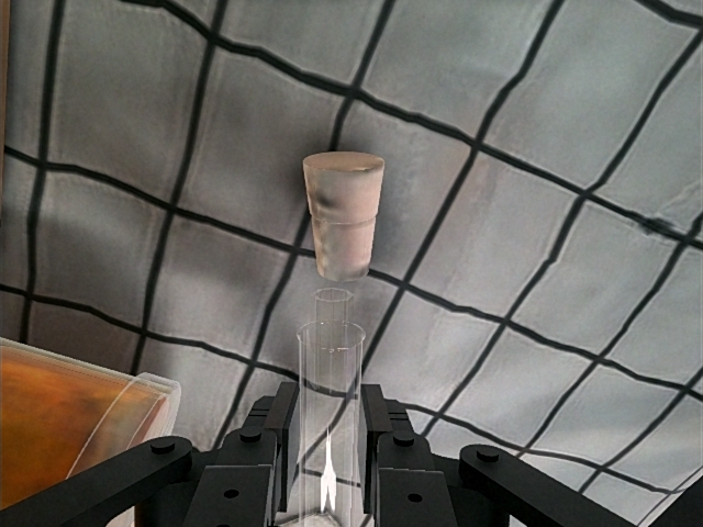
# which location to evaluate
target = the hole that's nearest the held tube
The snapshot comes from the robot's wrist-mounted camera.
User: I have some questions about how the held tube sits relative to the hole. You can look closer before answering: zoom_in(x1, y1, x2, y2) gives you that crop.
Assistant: zoom_in(220, 230, 430, 440)
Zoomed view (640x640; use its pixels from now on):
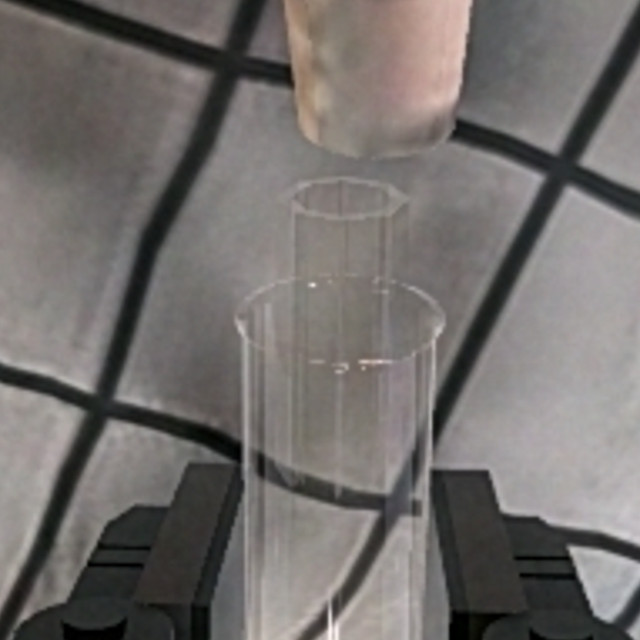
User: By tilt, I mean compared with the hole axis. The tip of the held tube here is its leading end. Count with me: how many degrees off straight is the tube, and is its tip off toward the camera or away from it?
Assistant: 10 degrees, away from the camera.
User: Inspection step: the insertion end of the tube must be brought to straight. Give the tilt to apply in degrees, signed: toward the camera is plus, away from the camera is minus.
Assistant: 10°
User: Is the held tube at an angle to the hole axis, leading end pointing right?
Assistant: yes
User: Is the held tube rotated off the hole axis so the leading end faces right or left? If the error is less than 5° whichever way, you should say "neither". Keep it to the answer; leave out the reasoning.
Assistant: neither
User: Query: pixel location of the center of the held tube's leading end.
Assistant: (343, 197)
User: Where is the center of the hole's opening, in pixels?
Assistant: (377, 123)
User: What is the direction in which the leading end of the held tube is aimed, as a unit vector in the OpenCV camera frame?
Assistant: [0.03, -0.96, -0.27]
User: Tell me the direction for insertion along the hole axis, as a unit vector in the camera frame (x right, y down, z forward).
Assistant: [0.01, -0.90, -0.43]
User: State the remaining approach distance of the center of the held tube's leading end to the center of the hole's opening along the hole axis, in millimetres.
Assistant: 8 mm
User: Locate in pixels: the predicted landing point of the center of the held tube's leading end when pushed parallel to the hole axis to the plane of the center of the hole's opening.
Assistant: (342, 123)
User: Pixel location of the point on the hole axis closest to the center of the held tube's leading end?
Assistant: (377, 198)
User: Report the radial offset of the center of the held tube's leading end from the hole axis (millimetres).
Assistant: 3
